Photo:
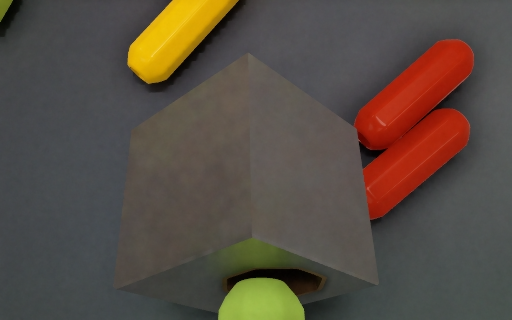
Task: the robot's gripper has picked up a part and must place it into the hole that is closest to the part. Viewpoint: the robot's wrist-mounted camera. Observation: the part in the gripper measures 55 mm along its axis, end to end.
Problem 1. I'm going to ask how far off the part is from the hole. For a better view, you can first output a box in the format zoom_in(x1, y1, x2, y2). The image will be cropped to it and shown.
zoom_in(130, 70, 380, 320)
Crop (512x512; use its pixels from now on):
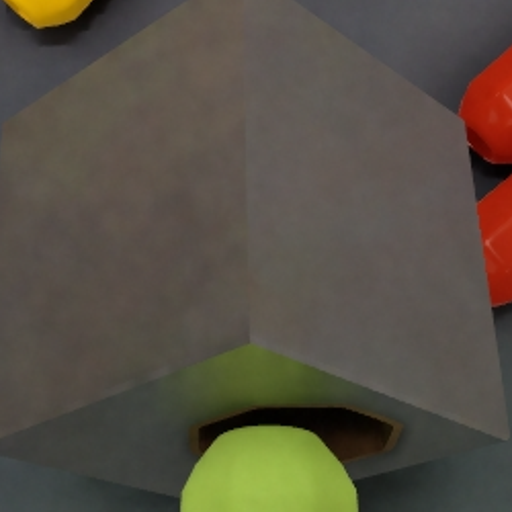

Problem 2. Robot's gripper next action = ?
Move the part 3 mm right and 4 mm to the far side. Then guide it straight in.
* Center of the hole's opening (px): (294, 439)
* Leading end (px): (267, 439)
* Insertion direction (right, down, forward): [-0.02, -0.86, 0.51]
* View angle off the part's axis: 73°
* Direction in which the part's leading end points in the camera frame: [-0.01, -0.86, 0.51]
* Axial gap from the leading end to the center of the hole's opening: 1 mm
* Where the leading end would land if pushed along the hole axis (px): (267, 427)
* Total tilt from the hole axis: 1°
